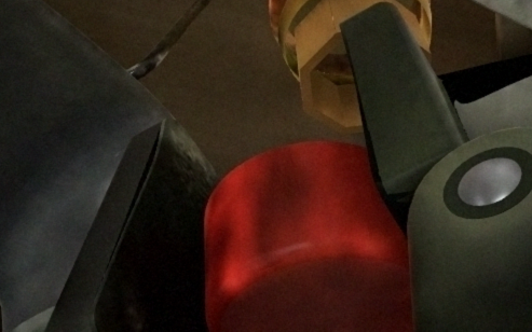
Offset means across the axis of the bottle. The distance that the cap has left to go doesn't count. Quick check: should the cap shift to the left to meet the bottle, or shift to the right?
It should shift to the right.
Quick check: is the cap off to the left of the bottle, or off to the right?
It's off to the left.
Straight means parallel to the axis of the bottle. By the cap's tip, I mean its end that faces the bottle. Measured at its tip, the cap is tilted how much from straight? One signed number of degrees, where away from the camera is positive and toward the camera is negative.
-2°
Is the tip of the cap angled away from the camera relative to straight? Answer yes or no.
no
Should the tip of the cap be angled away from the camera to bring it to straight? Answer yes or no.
yes
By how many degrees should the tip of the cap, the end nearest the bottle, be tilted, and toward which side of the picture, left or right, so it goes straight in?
2° to the right
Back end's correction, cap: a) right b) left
b
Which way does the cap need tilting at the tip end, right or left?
Right
